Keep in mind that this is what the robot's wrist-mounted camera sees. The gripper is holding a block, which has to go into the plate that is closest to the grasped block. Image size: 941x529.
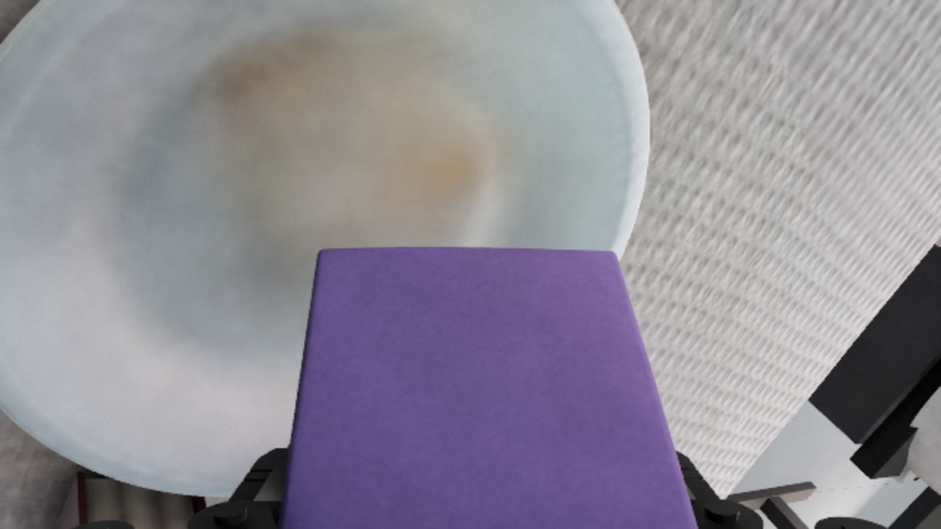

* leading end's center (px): (461, 334)
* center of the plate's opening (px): (355, 269)
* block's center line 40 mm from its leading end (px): (466, 492)
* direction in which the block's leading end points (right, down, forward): [-0.03, -0.78, 0.63]
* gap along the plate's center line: 22 mm
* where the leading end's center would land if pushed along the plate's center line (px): (427, 282)
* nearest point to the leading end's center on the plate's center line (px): (386, 324)
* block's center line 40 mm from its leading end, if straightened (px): (542, 456)

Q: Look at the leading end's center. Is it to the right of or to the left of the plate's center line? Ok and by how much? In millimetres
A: right, 14 mm

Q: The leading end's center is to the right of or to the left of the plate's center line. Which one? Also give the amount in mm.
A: right, 14 mm

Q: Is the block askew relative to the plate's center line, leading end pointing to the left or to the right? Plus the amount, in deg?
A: right, 26°

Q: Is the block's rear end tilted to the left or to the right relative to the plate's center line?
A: left

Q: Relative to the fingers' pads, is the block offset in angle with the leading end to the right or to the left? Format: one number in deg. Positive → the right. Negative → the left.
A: -1

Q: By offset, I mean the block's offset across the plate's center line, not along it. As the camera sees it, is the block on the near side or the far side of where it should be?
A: the far side

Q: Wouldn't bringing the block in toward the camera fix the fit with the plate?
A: Yes

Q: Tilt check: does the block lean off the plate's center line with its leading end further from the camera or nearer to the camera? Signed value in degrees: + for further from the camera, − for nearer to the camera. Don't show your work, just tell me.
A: -4
